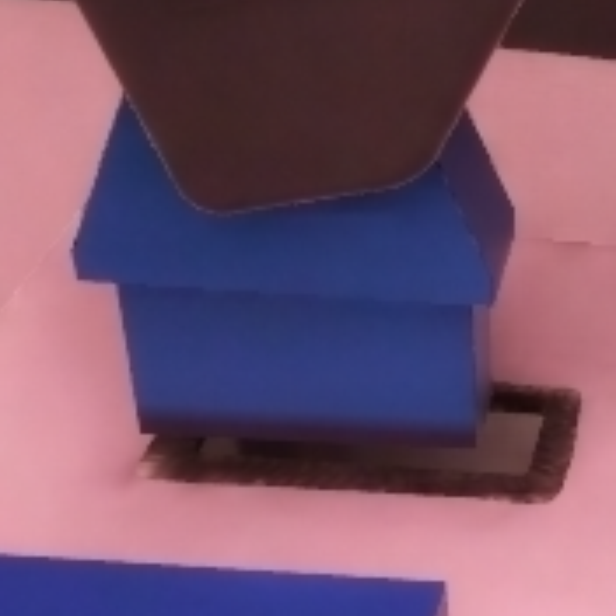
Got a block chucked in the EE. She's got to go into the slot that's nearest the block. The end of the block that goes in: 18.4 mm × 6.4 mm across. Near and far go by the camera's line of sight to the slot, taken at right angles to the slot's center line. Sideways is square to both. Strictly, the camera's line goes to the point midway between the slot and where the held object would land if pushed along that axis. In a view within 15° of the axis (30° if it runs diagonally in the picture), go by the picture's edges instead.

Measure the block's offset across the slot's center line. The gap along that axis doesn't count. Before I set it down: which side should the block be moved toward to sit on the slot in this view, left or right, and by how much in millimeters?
Right, 2.8 millimeters
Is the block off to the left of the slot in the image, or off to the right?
It's off to the left.
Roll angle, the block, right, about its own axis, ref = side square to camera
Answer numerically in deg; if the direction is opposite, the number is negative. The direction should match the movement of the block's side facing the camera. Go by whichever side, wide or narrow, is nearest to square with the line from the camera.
-14
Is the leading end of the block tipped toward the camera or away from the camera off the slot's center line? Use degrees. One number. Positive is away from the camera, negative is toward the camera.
-5
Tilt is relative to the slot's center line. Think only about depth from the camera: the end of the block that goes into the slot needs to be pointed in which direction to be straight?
Away from the camera
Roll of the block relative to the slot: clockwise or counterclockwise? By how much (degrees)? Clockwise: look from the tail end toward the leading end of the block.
counterclockwise, 3 deg
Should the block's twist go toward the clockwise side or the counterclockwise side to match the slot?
clockwise
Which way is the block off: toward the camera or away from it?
Toward the camera, 1.3 mm.
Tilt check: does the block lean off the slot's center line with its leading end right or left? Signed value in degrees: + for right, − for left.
-1
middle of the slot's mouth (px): (376, 428)
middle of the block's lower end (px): (323, 413)
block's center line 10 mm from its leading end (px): (310, 262)
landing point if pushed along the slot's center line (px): (327, 445)
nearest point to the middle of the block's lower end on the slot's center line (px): (373, 396)
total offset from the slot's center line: 3.1 mm
